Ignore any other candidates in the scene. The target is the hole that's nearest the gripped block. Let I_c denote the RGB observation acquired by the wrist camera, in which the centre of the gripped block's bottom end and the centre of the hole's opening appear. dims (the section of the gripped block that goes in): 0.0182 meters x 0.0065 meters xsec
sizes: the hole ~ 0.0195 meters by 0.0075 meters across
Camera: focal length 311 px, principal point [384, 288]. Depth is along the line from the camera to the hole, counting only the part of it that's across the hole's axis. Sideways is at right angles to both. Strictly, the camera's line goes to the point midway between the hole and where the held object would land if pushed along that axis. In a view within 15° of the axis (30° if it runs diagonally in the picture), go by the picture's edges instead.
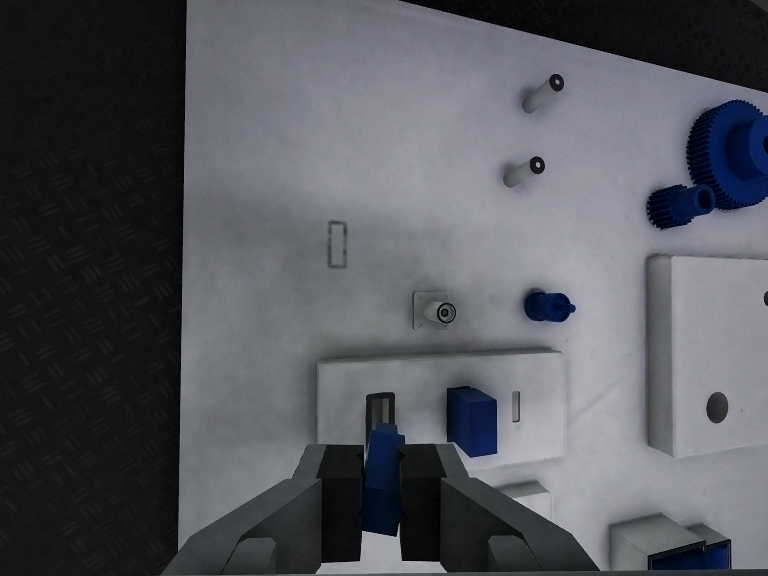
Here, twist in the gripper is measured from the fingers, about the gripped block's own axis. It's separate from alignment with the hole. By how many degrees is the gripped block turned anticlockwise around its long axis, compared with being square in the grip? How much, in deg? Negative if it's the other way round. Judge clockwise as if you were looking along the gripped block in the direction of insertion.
-10
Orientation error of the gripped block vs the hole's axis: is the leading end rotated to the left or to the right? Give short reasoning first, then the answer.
Leading end at [381, 453]
20 mm back along its center line: [380, 494]
If it were straight, that would be at [401, 494]
The difference has a component of 18.5 px to the left
At about 4.35 px/mm, that's 18.5 / 4.35 = 4.3 mm
Its tail end leans asin(4.3 / 20) = 12° that way, so its leading end points to the right
Answer: Right
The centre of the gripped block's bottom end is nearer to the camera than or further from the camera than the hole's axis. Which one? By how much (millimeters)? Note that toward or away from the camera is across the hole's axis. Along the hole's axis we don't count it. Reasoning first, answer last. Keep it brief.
Leading end at [381, 453], hole at [380, 422]
Gap along the axis ≈ 31.2 mm
Pushed straight in, it lands at [362, 414]
Its miss has a component of 16.9 px nearer to the camera
Scale that way ≈ 2.37 px/mm
Offset = 16.9 / 2.37 = 7.1 mm
Answer: Nearer, 7.1 mm
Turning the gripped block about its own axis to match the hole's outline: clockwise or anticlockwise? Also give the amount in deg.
Anticlockwise, 10°
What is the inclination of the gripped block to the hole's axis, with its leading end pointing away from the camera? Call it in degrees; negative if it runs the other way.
+8
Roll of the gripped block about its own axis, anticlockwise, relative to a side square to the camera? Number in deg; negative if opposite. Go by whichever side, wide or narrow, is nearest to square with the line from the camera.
-9
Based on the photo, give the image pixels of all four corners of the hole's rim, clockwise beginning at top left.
[371, 399], [389, 398], [389, 445], [371, 447]
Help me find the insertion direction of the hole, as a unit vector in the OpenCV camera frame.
[-0.25, 0.01, 0.97]
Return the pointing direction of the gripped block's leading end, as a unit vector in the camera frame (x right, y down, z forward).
[0.00, 0.03, 1.00]
